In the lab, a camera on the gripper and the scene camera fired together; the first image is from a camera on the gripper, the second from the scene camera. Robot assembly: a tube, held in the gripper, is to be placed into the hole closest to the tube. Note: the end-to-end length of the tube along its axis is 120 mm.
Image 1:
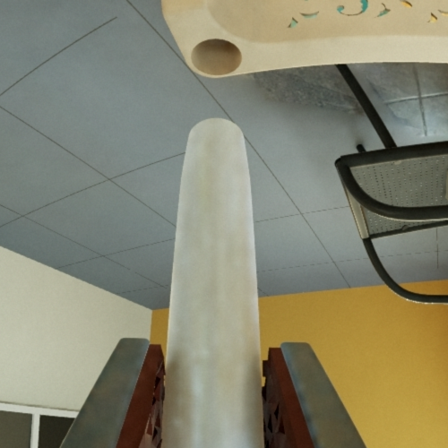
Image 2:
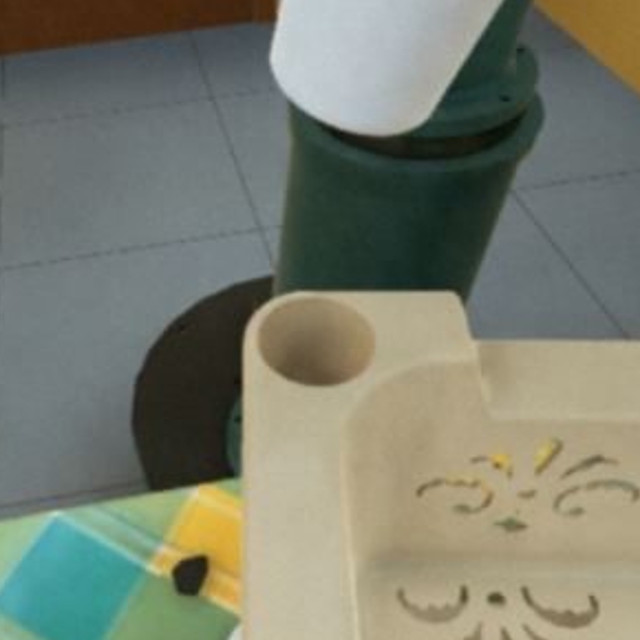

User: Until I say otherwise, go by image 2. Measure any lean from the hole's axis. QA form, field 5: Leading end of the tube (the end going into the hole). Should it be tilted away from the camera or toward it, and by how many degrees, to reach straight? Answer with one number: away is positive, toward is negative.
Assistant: -4°

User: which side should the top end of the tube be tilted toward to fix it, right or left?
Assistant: left

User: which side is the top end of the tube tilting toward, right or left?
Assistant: right

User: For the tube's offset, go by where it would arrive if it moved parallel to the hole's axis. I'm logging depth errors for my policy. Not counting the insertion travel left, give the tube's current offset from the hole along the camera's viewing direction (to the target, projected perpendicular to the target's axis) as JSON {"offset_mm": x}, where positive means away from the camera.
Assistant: {"offset_mm": -1.6}

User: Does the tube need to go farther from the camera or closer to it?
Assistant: Farther from the camera, by 1.6 mm.
